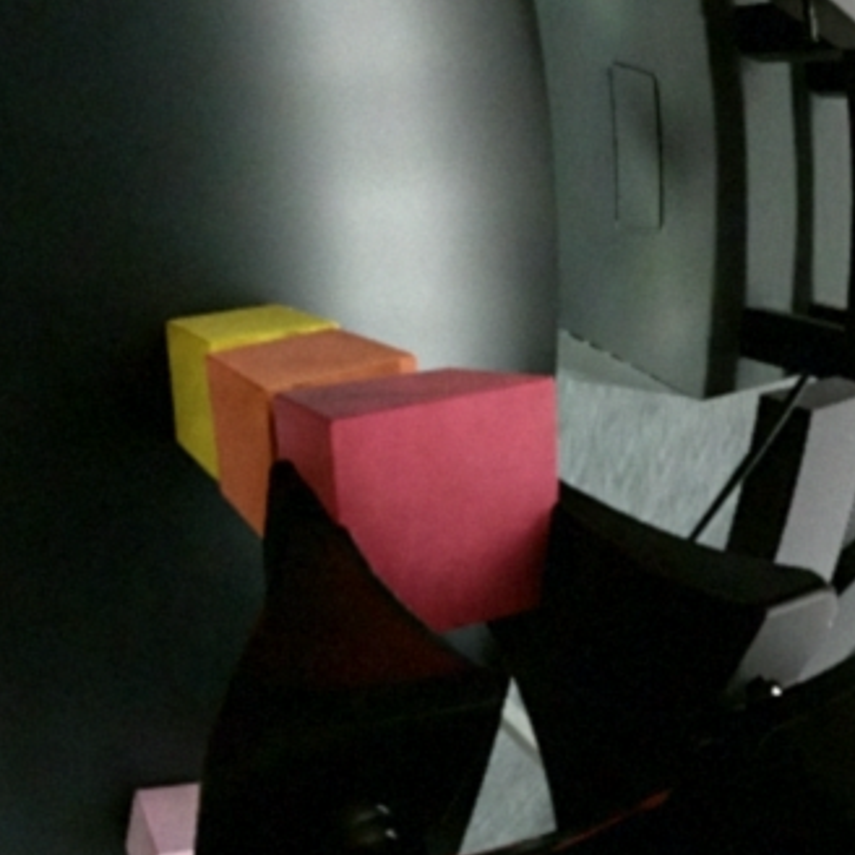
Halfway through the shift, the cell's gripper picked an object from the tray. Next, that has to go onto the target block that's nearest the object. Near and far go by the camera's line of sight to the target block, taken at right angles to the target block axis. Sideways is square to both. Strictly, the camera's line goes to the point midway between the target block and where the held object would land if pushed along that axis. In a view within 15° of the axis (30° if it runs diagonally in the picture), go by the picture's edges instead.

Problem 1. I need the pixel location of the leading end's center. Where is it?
(372, 470)
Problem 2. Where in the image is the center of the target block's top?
(351, 456)
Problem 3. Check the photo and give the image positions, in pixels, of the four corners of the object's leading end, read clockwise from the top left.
(271, 391), (451, 366), (458, 539), (287, 573)
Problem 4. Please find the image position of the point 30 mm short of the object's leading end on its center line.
(442, 512)
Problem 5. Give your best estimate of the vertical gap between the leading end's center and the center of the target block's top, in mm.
7.4 mm
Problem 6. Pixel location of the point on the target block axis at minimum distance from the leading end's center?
(370, 469)
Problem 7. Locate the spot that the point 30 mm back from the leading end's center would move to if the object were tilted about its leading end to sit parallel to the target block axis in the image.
(471, 536)
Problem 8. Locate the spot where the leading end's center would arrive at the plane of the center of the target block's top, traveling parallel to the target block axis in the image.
(353, 457)
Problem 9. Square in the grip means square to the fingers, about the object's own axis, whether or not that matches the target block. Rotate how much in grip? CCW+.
-5.4°
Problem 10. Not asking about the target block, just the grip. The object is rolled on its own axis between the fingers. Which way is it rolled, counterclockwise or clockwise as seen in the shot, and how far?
Counterclockwise, 5.4°
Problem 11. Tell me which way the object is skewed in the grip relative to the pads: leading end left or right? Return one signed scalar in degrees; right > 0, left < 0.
-0.3
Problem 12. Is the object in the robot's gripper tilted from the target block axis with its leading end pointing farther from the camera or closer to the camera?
Farther
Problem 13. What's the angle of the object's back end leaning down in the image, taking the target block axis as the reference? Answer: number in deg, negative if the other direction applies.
-0.9
